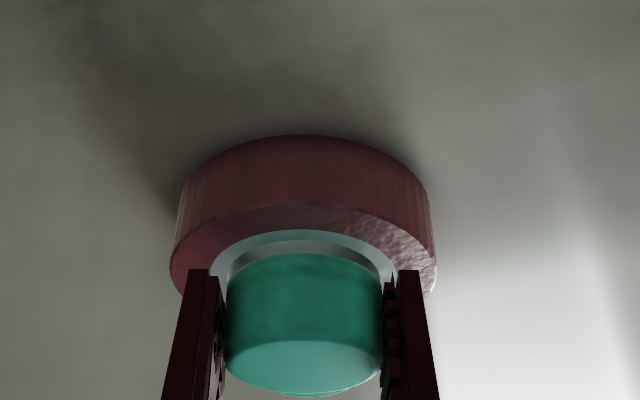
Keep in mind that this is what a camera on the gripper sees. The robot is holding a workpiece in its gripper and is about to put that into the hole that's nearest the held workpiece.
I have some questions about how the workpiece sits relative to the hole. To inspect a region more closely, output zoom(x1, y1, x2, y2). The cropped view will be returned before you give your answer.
zoom(140, 100, 440, 400)
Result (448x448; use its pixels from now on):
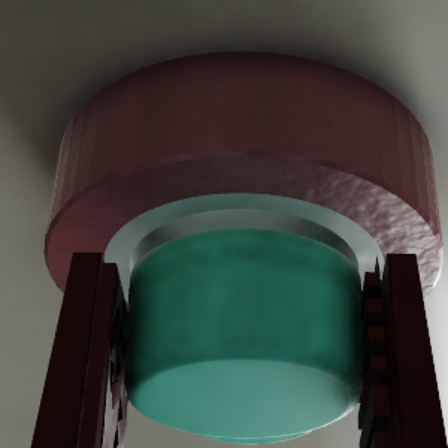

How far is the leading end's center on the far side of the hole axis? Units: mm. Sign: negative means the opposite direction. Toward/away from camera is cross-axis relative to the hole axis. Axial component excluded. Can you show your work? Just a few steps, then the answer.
Leading end at (245, 286), hole at (244, 272)
Gap along the axis ≈ 8.8 mm
Pushed straight in, it lands at (246, 234)
Its miss has a component of 37.4 px toward the camera
Scale that way ≈ 3.36 px/mm
Offset = 37.4 / 3.36 = 11.1 mm
=> -11.1

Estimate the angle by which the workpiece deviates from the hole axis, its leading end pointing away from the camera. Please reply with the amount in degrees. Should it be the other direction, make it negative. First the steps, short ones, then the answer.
If it were straight, the workpiece would be seen about 61° from end-on
It's seen about 63° from end-on
Its tail end leans 63 - 61 = 2° away from the camera, so its leading end points toward the camera
=> -2
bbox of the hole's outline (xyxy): [129, 209, 357, 324]
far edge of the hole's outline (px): (243, 324)
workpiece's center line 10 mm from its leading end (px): (244, 351)
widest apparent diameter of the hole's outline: 228 px
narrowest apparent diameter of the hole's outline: 116 px
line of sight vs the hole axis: 60°
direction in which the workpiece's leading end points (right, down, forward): [0.00, -0.82, 0.57]
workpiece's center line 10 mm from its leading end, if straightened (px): (244, 350)
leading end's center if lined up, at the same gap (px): (243, 322)
